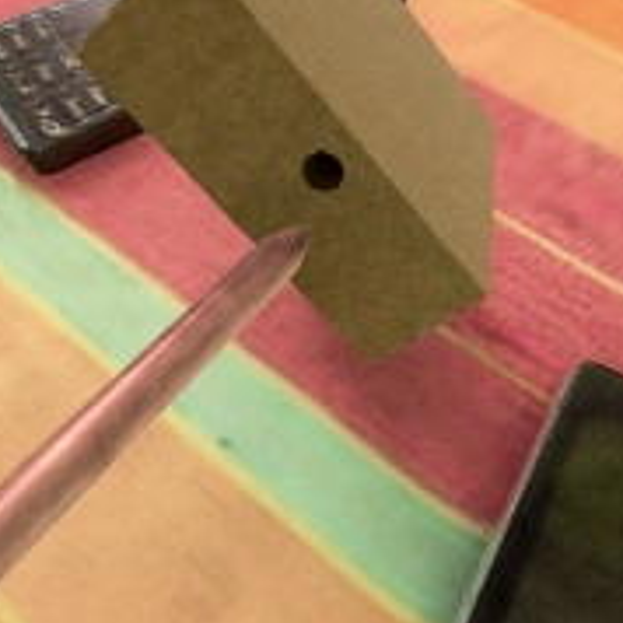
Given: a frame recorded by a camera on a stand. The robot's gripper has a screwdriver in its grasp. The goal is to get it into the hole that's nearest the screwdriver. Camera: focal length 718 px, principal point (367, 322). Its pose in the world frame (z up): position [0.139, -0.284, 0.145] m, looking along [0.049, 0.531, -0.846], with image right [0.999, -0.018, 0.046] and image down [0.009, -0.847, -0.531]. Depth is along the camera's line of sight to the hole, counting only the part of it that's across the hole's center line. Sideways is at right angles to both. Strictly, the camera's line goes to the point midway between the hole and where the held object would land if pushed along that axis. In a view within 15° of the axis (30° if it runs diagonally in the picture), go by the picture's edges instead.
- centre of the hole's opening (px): (322, 172)
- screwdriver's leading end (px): (300, 235)
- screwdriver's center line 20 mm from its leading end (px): (159, 374)
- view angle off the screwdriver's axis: 44 degrees
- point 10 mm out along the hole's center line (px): (302, 209)
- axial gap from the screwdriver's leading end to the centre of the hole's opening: 20.5 mm
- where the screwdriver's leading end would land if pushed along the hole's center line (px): (343, 151)
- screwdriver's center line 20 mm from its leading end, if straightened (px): (230, 373)
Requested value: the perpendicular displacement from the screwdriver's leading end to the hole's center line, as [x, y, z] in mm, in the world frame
[-2.3, -0.6, -2.6]
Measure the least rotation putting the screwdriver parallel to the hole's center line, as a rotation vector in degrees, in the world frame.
[-5, 7, 14]
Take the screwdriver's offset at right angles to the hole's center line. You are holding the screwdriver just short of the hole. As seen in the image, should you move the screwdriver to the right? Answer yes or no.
No
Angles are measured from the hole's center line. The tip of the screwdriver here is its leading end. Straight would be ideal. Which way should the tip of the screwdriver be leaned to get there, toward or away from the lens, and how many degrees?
Away from the lens, 11°
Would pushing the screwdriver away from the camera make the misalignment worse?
No
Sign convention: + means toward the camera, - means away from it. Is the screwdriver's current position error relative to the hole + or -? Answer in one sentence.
The error is +.
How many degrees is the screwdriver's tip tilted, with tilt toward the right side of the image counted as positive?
12°
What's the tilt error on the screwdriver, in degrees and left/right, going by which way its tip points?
12° right
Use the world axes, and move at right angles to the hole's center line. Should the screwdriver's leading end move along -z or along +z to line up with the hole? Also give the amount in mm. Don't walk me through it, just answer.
2.6 mm -z
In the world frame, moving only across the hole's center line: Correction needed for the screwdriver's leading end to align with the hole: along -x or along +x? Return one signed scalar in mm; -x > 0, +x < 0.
2.3
